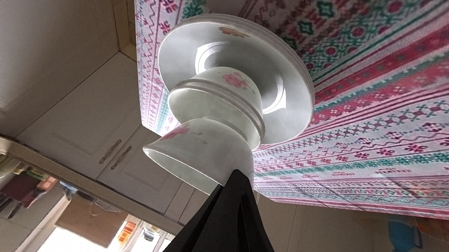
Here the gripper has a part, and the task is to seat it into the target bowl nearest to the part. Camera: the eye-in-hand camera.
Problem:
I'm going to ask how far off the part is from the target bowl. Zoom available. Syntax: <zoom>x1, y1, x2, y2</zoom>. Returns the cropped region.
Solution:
<zoom>130, 0, 380, 250</zoom>
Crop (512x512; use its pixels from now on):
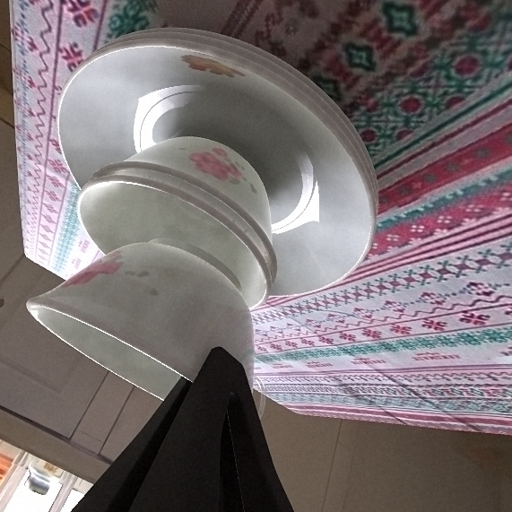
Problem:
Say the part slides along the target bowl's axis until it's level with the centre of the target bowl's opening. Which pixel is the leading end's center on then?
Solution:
(195,266)
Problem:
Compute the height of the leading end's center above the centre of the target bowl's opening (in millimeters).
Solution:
4.1 mm
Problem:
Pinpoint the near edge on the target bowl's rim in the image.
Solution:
(190,204)
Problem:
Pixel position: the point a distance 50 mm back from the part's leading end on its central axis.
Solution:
(141,364)
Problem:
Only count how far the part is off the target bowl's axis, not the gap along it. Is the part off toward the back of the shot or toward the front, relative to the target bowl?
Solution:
Toward the front
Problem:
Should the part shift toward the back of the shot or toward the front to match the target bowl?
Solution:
Toward the back
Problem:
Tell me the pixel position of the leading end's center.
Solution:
(192,273)
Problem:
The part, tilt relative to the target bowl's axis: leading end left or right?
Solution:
right
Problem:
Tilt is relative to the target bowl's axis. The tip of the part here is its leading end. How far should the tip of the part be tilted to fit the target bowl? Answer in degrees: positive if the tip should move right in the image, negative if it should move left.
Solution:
-2°
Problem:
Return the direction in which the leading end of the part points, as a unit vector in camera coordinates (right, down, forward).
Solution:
[0.44, -0.78, 0.45]
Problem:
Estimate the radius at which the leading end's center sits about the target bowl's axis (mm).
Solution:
15.4 mm
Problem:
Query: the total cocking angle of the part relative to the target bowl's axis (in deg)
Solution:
3 degrees
